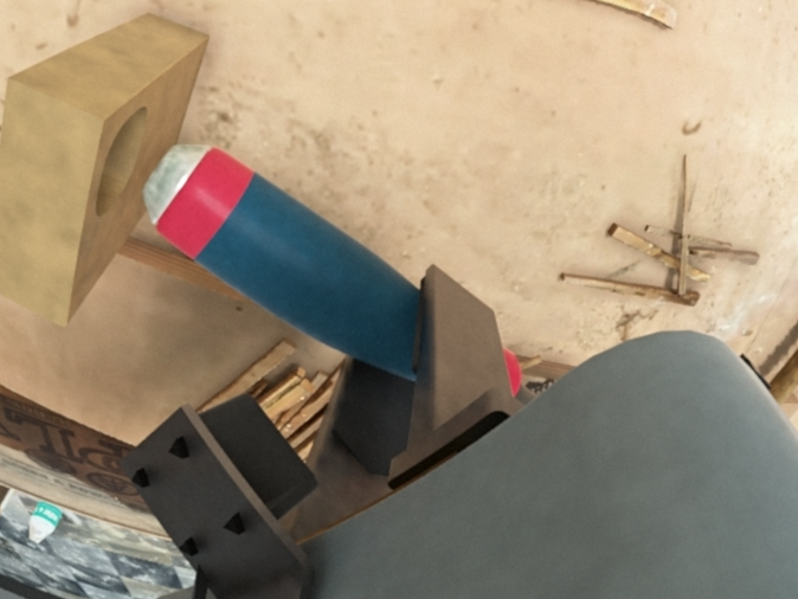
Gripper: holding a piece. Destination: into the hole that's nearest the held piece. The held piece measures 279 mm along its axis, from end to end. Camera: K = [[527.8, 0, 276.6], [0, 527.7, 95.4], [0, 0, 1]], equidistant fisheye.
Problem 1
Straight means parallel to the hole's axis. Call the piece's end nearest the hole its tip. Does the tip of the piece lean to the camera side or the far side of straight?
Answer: It leans to the camera side, by 6°.
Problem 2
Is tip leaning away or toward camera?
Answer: toward
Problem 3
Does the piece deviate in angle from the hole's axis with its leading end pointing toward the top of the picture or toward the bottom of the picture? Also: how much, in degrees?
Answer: 14° up
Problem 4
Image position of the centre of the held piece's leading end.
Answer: (156, 166)
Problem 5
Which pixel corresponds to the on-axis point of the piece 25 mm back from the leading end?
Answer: (223, 214)
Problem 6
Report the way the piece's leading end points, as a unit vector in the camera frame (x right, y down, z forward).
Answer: [-0.81, -0.59, -0.03]
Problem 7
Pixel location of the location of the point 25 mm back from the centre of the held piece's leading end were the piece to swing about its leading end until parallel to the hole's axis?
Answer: (232, 197)
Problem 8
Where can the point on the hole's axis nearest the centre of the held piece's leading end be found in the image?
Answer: (153, 174)
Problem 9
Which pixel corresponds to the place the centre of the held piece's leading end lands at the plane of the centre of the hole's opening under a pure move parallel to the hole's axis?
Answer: (125, 153)
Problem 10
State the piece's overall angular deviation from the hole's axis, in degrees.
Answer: 15
